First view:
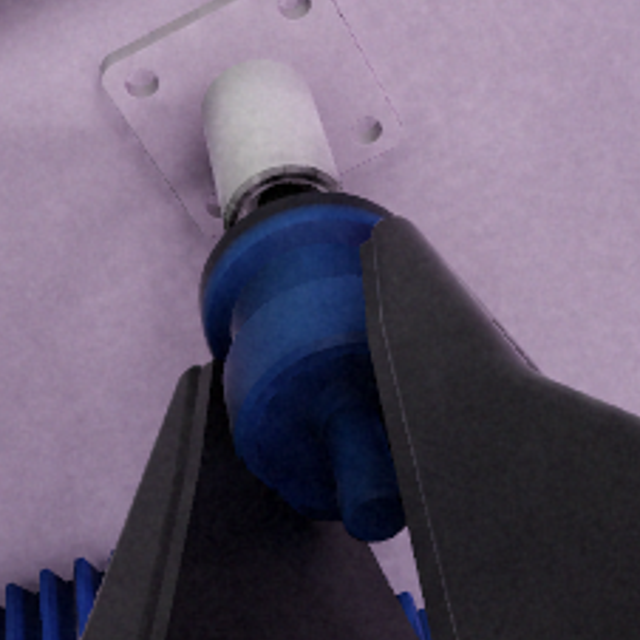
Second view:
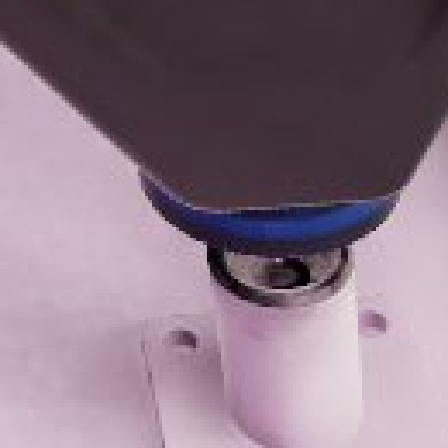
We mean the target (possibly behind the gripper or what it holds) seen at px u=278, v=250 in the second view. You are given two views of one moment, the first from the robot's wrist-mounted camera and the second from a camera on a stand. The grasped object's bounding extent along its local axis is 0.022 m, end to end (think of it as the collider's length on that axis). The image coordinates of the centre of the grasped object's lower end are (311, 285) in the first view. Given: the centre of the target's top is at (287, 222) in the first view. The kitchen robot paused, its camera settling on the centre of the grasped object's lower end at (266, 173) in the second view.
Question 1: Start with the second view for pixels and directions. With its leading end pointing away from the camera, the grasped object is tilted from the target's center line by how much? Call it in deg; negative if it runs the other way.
1
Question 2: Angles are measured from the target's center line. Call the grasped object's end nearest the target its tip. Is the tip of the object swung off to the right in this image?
No.
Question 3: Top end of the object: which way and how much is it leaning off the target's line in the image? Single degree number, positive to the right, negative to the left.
3°
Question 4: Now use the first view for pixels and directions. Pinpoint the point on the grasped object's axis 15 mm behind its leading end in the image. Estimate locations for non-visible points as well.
(354, 435)
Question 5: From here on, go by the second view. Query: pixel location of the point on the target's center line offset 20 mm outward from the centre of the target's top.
(253, 2)
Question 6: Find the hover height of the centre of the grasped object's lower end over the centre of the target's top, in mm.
7.0
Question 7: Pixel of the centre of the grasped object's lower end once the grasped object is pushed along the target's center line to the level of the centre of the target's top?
(274, 254)
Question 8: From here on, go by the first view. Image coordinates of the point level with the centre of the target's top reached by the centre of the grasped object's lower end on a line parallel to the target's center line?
(293, 223)
